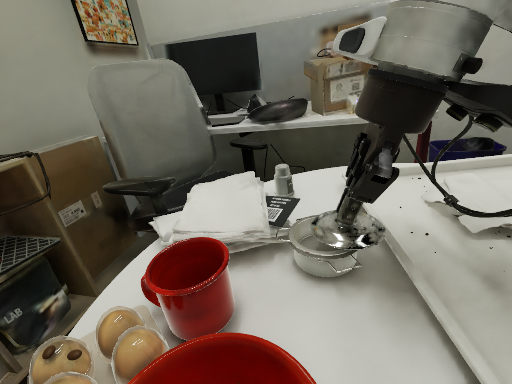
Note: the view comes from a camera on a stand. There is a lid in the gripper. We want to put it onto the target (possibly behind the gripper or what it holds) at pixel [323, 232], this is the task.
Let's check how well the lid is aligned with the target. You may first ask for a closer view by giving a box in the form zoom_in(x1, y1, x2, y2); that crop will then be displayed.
zoom_in(250, 120, 450, 320)
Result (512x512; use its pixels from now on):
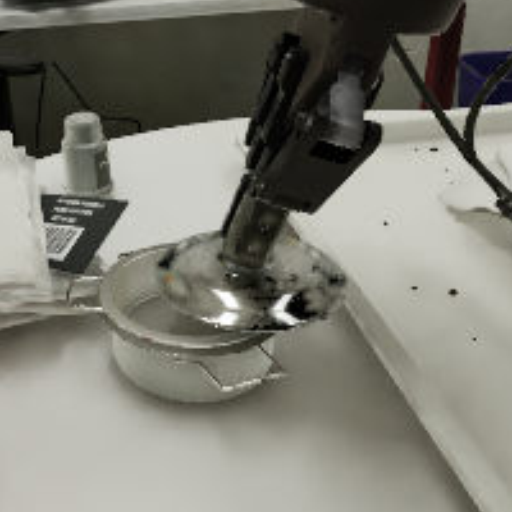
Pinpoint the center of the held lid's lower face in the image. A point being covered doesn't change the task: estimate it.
(245, 275)
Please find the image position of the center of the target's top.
(189, 287)
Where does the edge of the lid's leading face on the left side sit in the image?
(151, 271)
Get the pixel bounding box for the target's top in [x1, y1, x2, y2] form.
[98, 241, 286, 345]
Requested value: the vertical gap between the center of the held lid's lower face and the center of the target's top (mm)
10.6 mm
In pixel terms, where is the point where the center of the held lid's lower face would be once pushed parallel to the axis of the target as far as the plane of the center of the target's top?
(245, 292)
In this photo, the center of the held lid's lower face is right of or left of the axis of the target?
right
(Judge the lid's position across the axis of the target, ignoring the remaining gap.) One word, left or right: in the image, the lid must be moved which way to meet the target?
left
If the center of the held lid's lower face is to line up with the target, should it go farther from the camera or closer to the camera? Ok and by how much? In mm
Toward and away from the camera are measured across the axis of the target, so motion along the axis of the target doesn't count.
Can't tell exactly from this view: somewhere between 1.0 mm closer and 10.0 mm farther. I'd look again from closer, or from another side.
